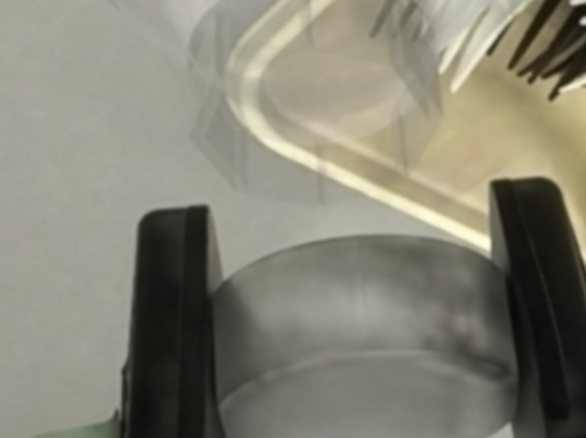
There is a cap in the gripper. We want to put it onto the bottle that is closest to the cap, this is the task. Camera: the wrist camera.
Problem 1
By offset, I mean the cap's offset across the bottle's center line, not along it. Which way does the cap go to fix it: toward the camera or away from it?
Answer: Toward the camera, 12 mm.

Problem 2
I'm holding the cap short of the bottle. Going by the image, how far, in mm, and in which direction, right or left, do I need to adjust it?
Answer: 3 mm, left

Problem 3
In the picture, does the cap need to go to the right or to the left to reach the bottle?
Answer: It needs to go to the left.

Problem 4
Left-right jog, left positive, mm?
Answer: 3 mm

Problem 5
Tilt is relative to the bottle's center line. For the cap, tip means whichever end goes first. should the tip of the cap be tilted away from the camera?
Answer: yes

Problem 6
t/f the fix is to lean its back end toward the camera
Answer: true

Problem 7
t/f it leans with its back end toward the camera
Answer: false
